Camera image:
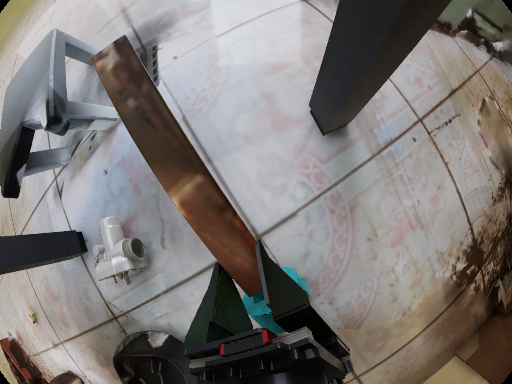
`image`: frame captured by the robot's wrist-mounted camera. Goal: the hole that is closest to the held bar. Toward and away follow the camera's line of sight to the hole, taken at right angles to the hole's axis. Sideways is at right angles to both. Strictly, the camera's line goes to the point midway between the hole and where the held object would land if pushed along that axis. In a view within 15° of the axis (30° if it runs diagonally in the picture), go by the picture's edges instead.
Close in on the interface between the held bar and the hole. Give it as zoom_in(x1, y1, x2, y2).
zoom_in(130, 100, 350, 320)
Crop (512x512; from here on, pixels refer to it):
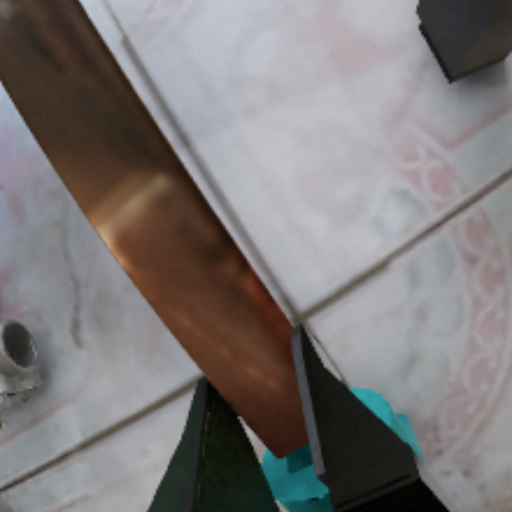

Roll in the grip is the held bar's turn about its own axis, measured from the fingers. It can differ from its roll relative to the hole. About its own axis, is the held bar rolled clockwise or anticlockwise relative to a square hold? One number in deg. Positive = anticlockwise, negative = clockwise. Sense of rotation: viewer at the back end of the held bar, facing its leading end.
+15
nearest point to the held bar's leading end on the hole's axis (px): (302, 415)
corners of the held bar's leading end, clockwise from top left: (266, 431), (337, 385), (354, 411), (277, 461)

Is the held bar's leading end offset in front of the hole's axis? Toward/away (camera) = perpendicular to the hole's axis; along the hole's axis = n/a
yes
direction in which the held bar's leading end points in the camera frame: [0.52, 0.82, 0.25]
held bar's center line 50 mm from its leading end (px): (238, 333)
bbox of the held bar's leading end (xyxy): [266, 385, 354, 461]

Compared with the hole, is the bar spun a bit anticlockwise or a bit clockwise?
anticlockwise

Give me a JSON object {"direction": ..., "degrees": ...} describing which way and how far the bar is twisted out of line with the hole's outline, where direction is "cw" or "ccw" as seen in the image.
{"direction": "ccw", "degrees": 10}
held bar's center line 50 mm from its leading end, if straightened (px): (237, 333)
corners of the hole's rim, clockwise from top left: (285, 442), (354, 405), (364, 436), (288, 476)
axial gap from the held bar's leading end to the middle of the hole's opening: 17.0 mm

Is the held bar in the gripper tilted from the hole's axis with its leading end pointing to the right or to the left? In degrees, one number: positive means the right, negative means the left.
0

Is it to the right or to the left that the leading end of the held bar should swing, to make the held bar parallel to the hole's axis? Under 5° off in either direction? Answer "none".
none
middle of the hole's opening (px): (322, 440)
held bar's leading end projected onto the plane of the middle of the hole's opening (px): (329, 447)
